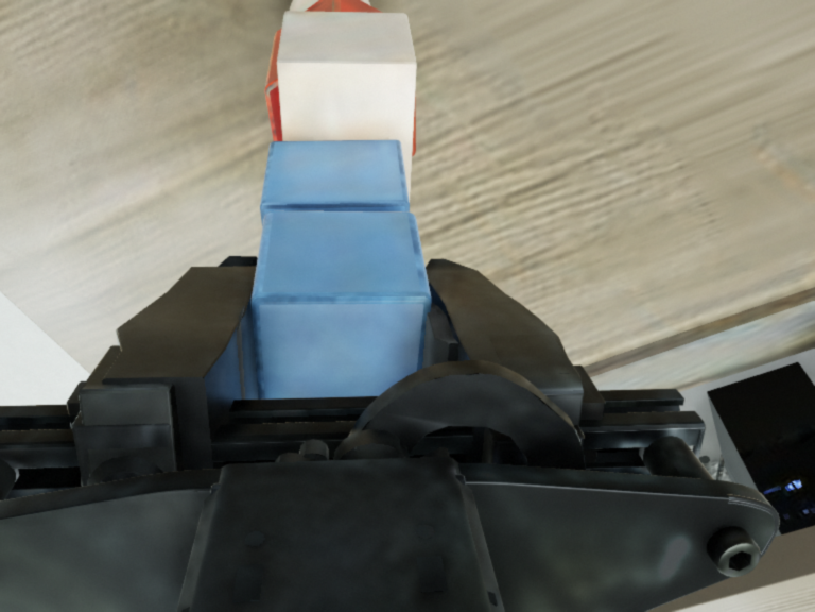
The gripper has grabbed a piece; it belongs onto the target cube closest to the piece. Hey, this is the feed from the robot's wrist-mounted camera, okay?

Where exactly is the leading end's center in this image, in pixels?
(340, 275)
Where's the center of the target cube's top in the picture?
(337, 264)
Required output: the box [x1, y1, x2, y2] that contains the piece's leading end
[263, 206, 416, 335]
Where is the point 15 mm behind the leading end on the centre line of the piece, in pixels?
(340, 320)
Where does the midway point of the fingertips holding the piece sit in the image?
(340, 315)
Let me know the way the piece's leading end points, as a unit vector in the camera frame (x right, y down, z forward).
[-0.08, -0.59, 0.80]
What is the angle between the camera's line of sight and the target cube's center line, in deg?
37
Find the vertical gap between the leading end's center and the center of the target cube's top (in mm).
4.8
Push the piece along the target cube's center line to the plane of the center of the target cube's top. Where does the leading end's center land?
(340, 261)
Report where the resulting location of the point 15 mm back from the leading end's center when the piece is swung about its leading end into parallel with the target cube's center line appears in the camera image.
(340, 324)
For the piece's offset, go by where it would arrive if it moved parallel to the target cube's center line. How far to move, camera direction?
0.9 mm away from the camera.
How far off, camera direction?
0.9 mm too close to the camera.
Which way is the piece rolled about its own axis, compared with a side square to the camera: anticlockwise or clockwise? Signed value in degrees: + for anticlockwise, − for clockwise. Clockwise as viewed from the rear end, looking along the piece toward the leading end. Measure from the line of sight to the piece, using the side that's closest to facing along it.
-1
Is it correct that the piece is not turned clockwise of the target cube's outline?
No
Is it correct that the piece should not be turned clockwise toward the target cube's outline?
Yes
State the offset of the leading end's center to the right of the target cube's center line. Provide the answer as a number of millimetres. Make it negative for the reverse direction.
+0.5
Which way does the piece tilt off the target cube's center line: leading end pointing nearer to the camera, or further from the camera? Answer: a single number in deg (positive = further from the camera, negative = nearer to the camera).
+4
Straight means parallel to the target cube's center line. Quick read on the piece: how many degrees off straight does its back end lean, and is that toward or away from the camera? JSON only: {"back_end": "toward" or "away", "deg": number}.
{"back_end": "toward", "deg": 4}
